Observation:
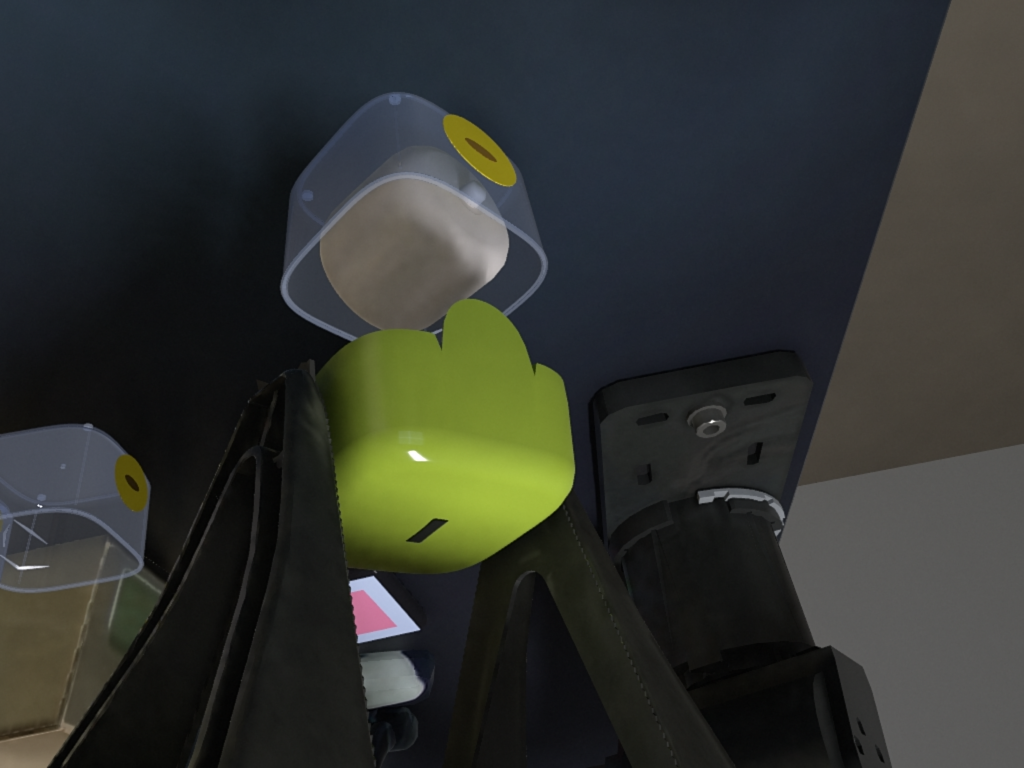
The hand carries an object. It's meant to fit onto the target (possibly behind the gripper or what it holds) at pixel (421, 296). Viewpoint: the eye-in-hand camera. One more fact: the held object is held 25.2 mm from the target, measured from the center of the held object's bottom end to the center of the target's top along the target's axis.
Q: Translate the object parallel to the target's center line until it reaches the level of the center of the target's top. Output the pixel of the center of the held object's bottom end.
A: (404, 274)
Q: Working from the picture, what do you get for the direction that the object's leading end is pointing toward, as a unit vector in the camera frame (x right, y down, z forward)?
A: [-0.14, -0.83, 0.54]
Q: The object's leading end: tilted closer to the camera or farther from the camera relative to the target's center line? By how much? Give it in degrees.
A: 4° closer
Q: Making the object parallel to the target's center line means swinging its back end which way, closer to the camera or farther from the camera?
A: Closer
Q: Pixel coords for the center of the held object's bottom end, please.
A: (413, 373)
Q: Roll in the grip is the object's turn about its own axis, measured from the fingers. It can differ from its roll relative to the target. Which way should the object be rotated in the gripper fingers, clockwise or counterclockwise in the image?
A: Clockwise
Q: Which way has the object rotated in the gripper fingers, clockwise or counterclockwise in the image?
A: Counterclockwise
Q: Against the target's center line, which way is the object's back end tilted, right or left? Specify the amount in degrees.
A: 0°
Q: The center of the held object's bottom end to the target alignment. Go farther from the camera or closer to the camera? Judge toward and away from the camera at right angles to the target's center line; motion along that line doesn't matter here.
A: Farther
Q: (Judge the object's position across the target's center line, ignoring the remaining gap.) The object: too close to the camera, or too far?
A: Too close
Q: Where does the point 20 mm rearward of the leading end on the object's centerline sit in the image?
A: (421, 471)
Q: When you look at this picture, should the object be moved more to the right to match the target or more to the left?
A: right
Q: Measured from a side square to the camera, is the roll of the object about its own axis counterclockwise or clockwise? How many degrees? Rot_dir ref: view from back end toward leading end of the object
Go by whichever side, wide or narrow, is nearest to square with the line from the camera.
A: 32° clockwise
